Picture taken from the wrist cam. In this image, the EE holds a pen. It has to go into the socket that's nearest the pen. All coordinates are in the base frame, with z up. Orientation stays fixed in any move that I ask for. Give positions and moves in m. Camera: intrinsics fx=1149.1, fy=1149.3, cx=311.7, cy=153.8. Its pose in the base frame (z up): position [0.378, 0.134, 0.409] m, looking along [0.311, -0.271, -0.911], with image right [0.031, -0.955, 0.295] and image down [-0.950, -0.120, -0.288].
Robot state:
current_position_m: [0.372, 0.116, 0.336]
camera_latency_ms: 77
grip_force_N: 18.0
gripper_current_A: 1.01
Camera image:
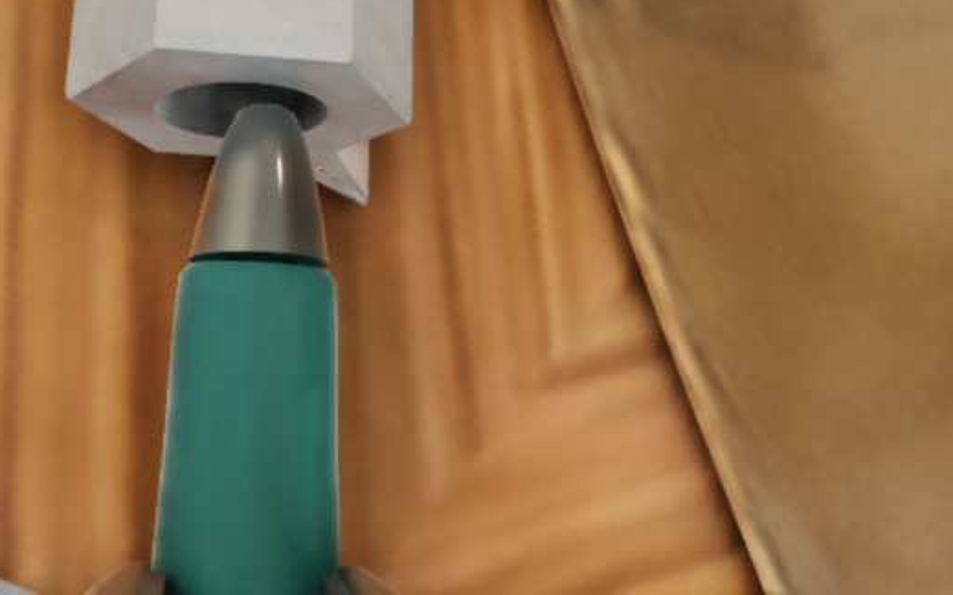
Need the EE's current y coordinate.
0.116 m
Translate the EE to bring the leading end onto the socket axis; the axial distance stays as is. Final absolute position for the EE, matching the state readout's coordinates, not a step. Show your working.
Now at [0.372, 0.116, 0.336]
Move by [0.000, 0.001, -0.004]
x: 0.372 + 0.000 = 0.372
y: 0.116 + 0.001 = 0.117
z: 0.336 - 0.004 = 0.332
Final answer: [0.372, 0.117, 0.332]
